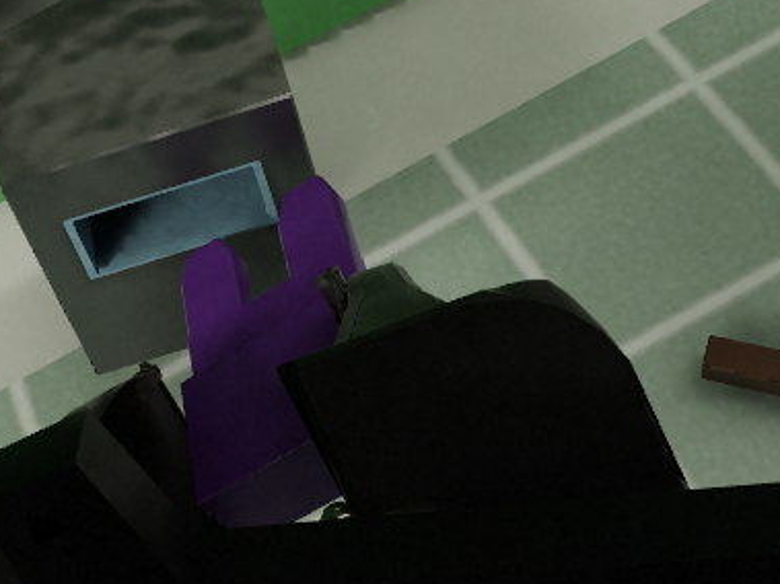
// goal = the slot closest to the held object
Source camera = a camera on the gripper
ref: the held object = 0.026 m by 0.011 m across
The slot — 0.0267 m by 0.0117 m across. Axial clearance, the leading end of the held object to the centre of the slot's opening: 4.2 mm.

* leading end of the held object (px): (256,221)
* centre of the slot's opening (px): (173,221)
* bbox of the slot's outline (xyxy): [71, 165, 271, 275]
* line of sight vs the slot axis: 44°
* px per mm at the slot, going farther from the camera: 5.0
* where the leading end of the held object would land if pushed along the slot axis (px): (250,201)
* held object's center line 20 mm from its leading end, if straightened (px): (284,325)
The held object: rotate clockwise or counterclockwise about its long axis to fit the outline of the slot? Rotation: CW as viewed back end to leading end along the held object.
clockwise
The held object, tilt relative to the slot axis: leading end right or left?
right
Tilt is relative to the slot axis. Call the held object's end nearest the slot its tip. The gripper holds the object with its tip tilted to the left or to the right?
The tip is tilted to the right.
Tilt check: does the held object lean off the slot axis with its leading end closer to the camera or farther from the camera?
farther
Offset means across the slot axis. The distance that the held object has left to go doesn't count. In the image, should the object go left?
Yes
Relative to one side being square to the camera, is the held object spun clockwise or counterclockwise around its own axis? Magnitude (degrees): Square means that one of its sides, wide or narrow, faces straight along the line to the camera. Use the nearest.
25° counterclockwise
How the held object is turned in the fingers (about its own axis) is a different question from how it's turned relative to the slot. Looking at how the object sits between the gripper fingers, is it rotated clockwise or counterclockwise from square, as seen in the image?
Counterclockwise
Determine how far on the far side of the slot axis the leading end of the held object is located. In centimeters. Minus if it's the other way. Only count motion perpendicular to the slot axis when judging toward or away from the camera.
-0.03
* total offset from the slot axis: 1.15 cm
